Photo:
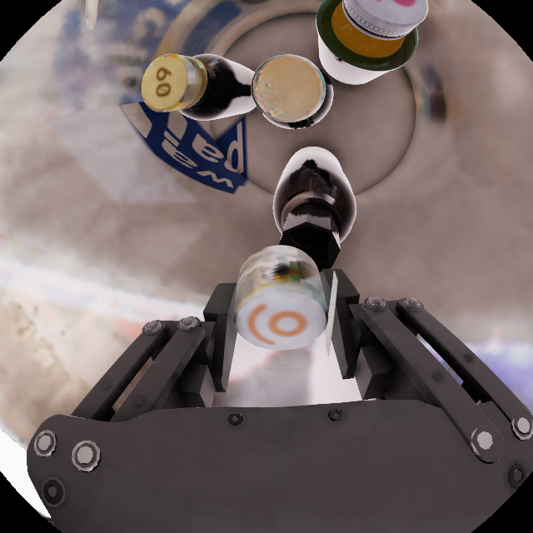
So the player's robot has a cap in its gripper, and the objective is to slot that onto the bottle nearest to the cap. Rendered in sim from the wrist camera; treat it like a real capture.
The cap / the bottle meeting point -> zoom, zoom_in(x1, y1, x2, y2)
zoom_in(180, 170, 360, 350)
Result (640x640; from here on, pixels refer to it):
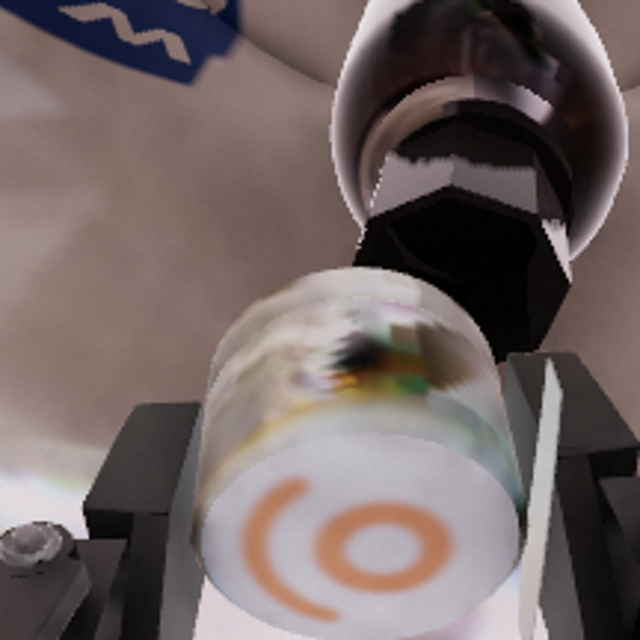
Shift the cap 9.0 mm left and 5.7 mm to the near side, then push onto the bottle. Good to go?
No. That move goes the wrong way. Tilt the cap's tail end 10° left and 5° to the far side, pivoting on its leading end. Shift the cap 9.0 mm right and 5.7 mm to the near side. Then push it straight on.
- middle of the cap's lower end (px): (354, 400)
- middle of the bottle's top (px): (456, 286)
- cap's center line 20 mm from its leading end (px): (360, 542)
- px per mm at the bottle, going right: 8.6
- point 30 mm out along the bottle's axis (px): (434, 478)
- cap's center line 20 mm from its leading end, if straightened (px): (317, 550)
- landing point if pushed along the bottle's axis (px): (375, 311)
